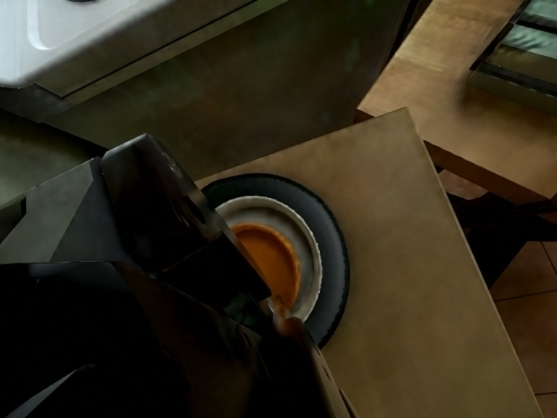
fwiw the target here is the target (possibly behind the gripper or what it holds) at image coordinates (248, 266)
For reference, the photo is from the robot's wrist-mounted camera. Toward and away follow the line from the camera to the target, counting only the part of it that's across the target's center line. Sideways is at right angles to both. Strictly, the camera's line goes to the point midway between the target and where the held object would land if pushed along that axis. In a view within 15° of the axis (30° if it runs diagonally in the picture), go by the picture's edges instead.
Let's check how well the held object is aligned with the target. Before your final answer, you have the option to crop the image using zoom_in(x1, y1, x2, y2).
zoom_in(110, 140, 380, 410)
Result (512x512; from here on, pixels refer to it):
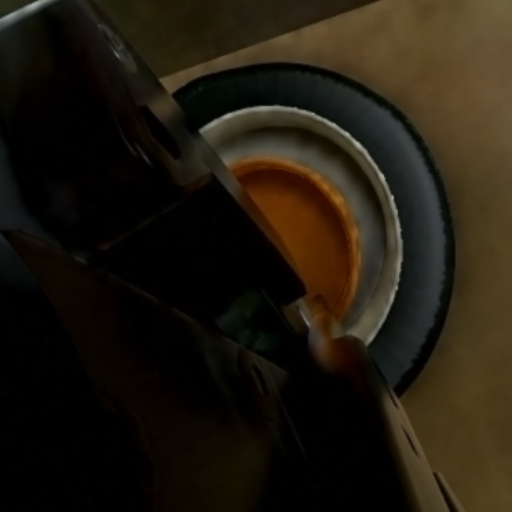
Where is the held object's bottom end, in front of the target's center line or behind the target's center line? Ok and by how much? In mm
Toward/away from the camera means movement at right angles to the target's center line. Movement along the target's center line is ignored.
in front, 4.3 mm
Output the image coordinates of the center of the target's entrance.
(261, 238)
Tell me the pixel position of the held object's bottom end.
(273, 249)
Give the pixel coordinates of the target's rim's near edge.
(378, 182)
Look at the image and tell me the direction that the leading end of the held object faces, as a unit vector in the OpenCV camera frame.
[0.24, 0.12, 0.96]
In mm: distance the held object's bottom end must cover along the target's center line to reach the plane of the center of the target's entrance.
4.6 mm
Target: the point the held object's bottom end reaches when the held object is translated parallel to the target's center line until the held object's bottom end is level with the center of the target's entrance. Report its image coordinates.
(277, 246)
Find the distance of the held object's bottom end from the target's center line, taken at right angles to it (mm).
6.4 mm
